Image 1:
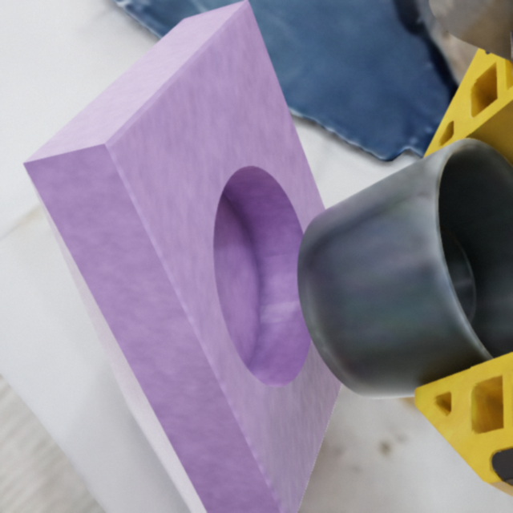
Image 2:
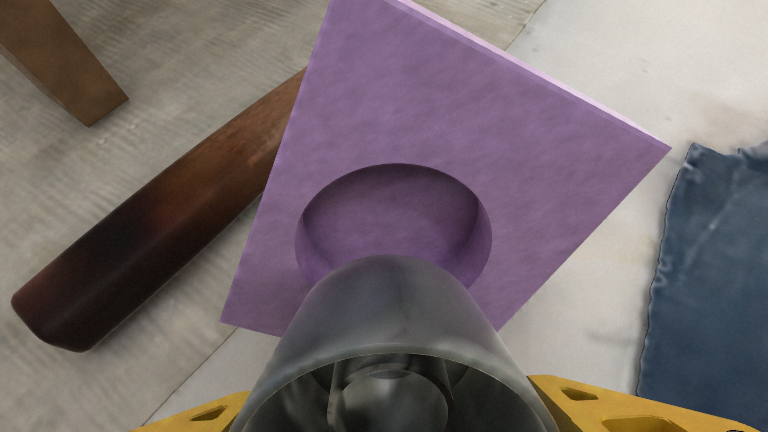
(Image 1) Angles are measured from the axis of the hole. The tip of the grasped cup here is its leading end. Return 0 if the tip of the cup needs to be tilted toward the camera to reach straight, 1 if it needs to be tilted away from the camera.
0
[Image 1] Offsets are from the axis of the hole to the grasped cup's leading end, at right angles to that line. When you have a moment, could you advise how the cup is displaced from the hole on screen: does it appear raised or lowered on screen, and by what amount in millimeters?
Lowered, 10 mm
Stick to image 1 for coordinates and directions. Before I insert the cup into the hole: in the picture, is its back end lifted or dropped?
Lifted
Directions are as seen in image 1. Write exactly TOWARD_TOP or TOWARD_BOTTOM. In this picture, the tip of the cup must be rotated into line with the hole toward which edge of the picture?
TOWARD_TOP
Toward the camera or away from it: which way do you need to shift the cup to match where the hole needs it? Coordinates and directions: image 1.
Toward
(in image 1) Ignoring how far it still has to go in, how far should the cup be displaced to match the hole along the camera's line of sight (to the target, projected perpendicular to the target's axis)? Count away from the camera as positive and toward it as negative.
-11 mm
